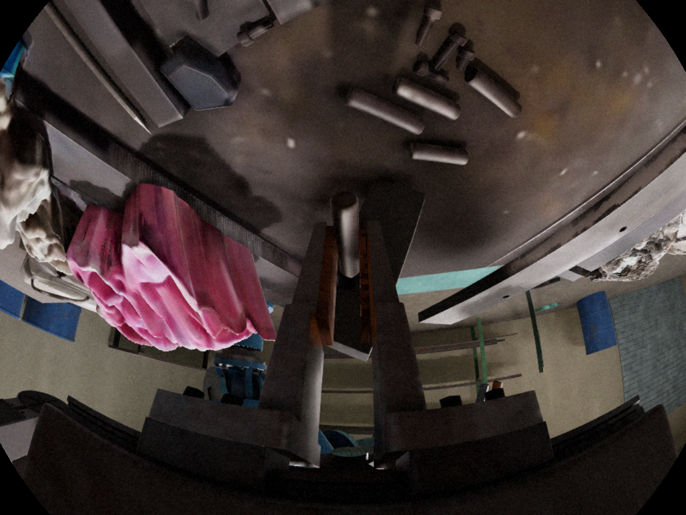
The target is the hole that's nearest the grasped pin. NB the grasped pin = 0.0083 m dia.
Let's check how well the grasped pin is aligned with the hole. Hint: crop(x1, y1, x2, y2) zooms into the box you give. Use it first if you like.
crop(310, 200, 410, 300)
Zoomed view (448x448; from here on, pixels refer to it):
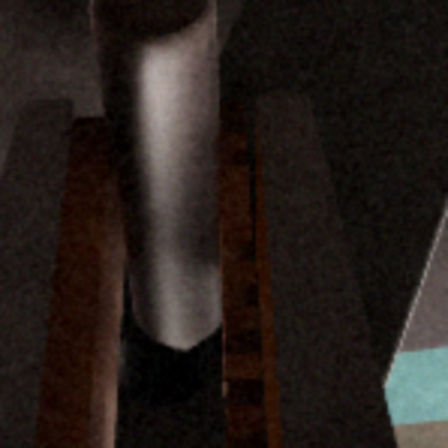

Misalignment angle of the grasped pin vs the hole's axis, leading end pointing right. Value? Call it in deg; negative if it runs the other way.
1

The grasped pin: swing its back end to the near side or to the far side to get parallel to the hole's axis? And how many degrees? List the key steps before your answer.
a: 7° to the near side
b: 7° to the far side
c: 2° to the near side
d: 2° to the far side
Leading end at (182, 339)
30 mm back along its center line: (163, 132)
If it were straight, that would be at (172, 171)
The difference has a component of 40.9 px to the far side
At about 11.42 px/mm, that's 40.9 / 11.42 = 3.6 mm
Its back end leans asin(3.6 / 30) = 7° that way, so its leading end points to the near side
Answer: a
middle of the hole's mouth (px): (164, 360)
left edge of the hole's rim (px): (116, 364)
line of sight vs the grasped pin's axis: 31°
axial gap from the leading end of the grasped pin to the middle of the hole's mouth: 4.8 mm
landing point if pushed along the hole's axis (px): (183, 359)
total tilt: 7°
